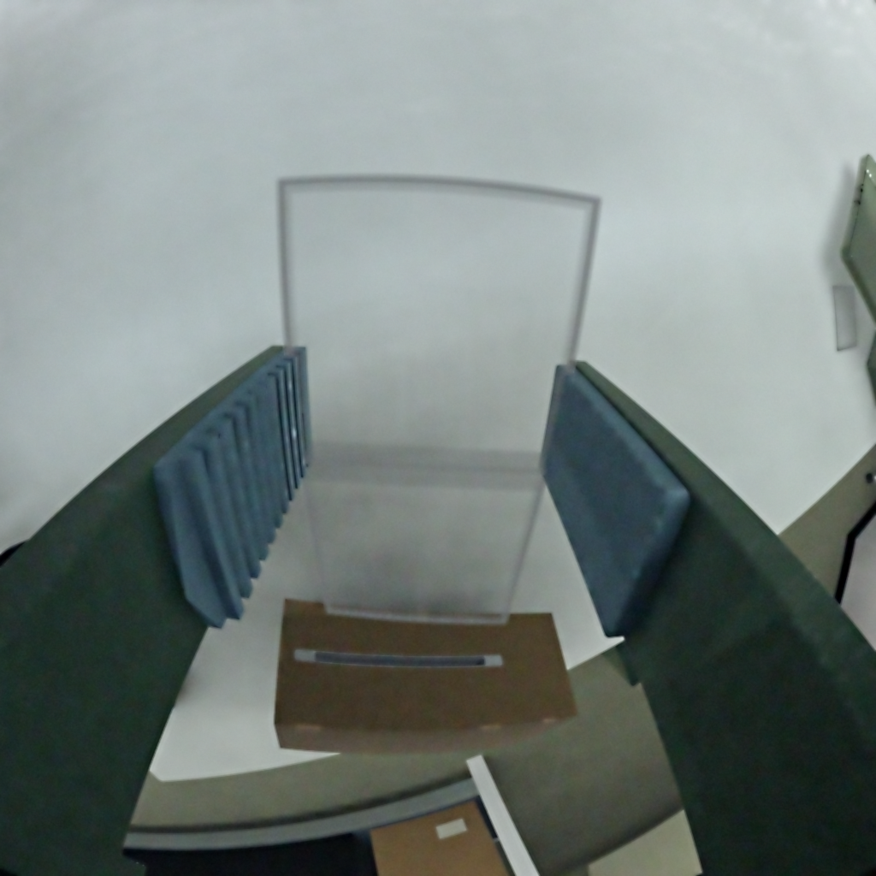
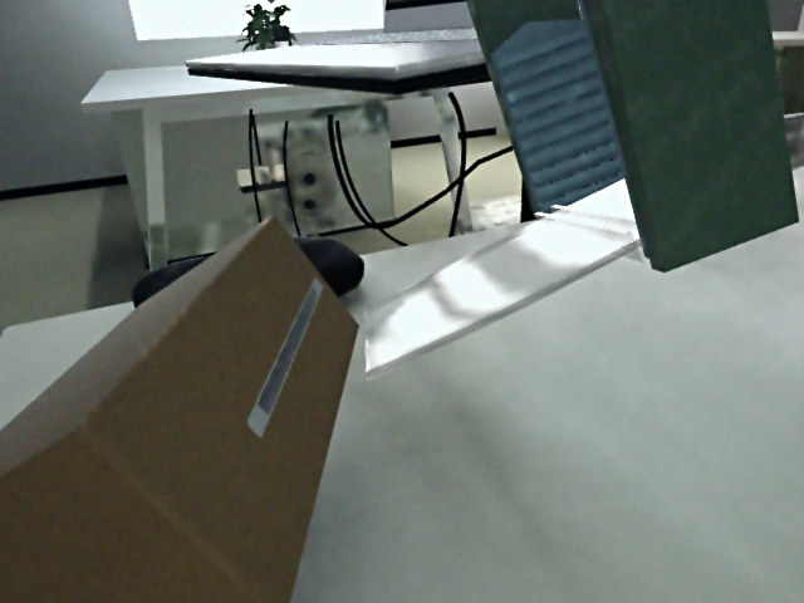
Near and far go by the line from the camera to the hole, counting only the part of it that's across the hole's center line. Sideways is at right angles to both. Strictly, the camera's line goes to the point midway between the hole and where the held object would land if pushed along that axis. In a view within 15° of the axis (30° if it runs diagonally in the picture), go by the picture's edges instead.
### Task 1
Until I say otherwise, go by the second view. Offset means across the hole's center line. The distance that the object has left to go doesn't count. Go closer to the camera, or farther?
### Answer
Closer.
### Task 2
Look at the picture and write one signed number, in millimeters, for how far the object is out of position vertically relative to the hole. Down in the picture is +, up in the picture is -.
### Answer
+7.6 mm
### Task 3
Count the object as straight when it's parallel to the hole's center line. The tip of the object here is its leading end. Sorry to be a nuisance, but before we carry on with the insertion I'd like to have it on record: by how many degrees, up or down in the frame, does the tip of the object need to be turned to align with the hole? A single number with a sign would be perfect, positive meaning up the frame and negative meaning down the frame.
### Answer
-4°
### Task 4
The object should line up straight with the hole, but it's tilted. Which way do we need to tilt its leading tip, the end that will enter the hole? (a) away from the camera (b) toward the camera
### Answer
a
